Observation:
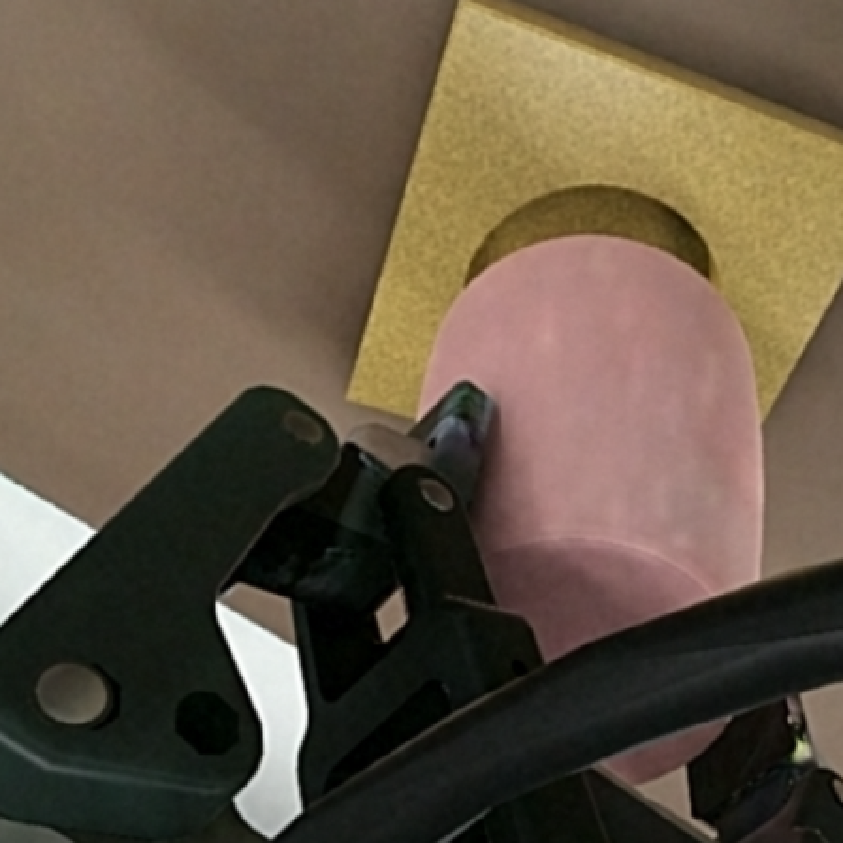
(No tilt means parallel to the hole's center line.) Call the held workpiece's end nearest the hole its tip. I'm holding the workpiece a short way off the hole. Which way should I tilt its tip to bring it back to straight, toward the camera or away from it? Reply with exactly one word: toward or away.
toward
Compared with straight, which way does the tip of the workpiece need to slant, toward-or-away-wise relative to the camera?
Toward the camera
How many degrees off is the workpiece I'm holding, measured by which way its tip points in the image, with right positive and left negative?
4°
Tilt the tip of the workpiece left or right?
Left
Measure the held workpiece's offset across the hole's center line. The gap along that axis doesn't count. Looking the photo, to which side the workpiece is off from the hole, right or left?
Left
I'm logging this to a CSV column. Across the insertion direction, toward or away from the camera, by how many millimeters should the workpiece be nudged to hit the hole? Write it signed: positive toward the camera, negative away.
-11.2
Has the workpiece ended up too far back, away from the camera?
No
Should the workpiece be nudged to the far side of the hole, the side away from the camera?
Yes
